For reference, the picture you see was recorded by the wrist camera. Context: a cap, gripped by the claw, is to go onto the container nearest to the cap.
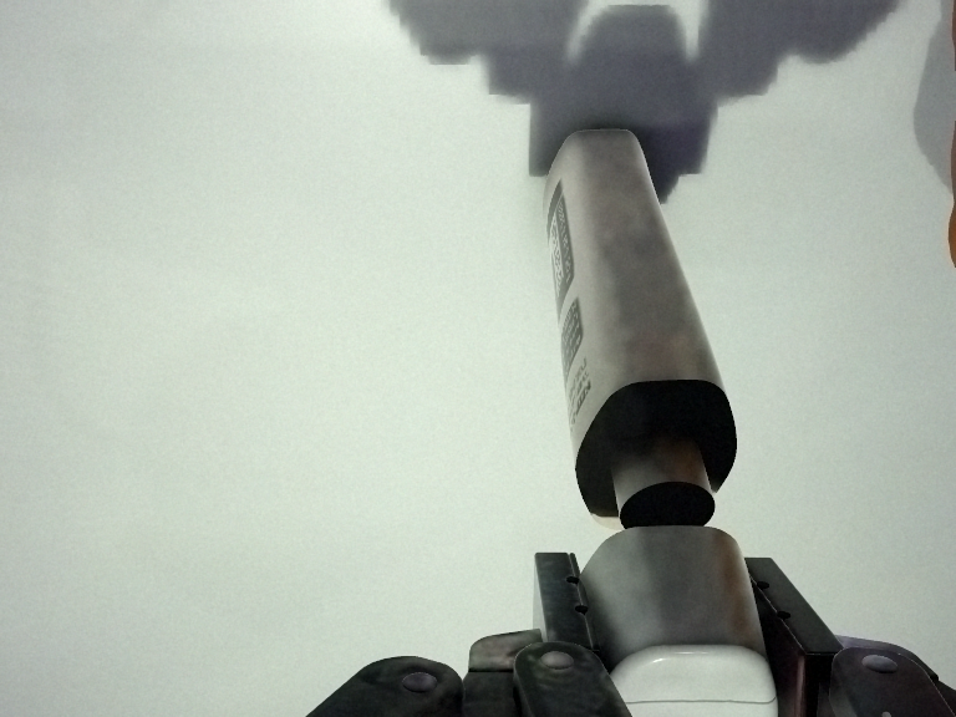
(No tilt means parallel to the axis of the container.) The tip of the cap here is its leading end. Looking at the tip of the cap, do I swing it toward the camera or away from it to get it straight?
Toward
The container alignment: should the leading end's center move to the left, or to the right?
Right
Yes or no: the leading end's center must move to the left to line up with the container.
No
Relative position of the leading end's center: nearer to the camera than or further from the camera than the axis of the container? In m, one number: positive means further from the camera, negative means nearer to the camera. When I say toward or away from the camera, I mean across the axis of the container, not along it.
0.0000
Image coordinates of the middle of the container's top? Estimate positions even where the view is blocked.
x=667, y=512
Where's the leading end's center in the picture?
x=657, y=613
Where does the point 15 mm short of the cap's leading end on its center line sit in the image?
x=672, y=691
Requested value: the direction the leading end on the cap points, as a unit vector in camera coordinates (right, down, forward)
[0.00, -0.61, 0.79]
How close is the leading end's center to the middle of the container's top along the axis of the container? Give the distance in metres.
0.0204 m
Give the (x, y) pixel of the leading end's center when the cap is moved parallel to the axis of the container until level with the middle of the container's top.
x=638, y=518
